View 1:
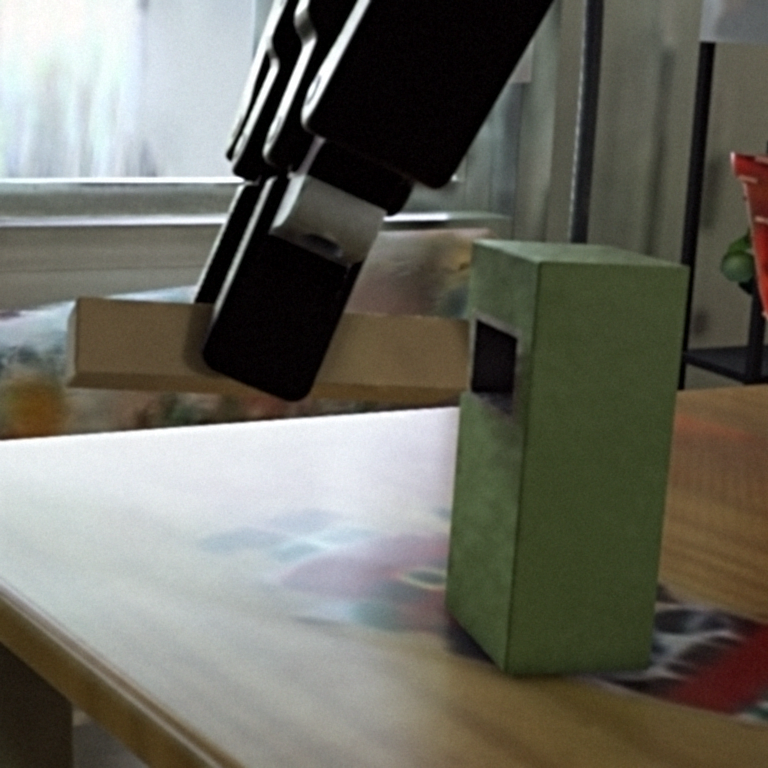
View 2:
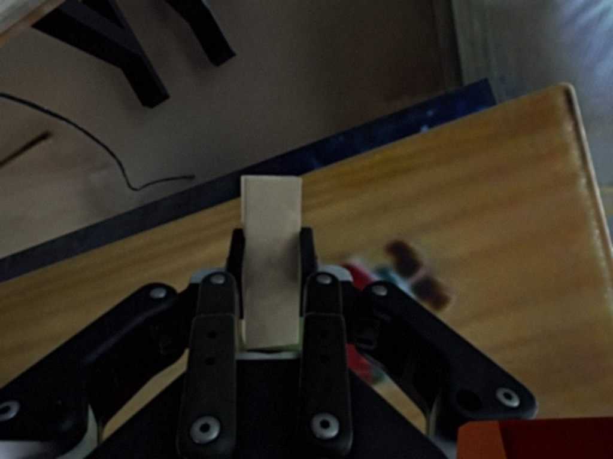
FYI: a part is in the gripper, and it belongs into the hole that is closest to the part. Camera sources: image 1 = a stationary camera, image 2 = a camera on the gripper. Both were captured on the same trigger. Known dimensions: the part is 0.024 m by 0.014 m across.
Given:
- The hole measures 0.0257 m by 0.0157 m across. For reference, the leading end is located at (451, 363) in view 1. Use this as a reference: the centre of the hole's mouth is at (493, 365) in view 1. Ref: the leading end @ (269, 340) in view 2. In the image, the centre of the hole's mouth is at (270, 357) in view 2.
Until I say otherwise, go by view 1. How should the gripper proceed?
Turn the part 18° clockwise, as seen from its back end. Then guide it straight in.
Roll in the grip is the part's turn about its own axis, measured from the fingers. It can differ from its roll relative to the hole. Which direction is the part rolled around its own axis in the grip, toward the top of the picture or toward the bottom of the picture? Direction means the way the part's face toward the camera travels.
Up
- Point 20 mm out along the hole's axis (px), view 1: (398, 363)
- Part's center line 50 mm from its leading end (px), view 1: (203, 350)
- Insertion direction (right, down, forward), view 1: [0.96, 0.02, 0.27]
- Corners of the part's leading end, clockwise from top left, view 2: (242, 335), (291, 331), (298, 344), (245, 349)
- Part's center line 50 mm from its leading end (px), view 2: (270, 233)
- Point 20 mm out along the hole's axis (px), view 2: (270, 316)
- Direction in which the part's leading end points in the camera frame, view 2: [-0.02, 0.99, 0.17]
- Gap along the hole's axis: 9.0 mm
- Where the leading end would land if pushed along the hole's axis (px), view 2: (269, 358)
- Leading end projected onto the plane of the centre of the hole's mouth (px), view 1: (493, 364)
